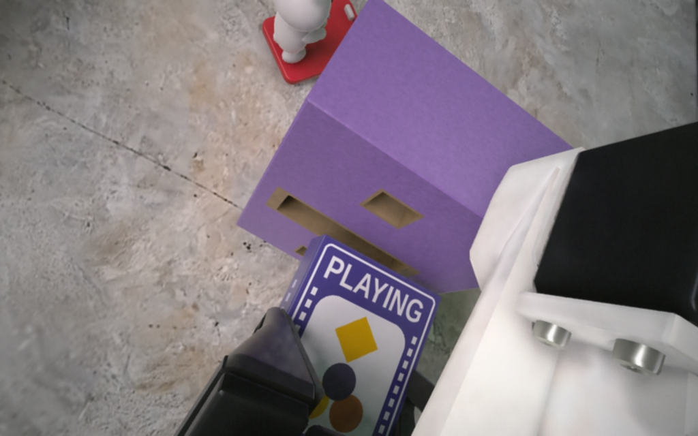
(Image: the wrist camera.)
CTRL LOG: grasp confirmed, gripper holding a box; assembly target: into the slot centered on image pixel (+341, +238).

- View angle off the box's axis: 78 degrees

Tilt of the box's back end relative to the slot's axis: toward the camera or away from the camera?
Away

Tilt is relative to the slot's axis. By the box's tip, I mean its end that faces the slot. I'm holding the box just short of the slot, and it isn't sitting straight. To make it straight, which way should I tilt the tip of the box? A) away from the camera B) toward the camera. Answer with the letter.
A
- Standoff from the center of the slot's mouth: 6 mm
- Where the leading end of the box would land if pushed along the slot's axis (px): (381, 255)
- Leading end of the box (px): (376, 267)
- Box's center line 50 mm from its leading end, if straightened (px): (330, 378)

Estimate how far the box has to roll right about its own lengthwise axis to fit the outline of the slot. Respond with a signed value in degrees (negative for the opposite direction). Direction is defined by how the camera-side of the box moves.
-1
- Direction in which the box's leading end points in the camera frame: [0.40, -0.87, 0.30]

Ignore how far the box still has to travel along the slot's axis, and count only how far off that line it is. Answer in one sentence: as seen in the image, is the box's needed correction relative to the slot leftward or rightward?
Its needed correction is leftward.

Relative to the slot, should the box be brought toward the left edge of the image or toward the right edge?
It should be brought toward the left edge.
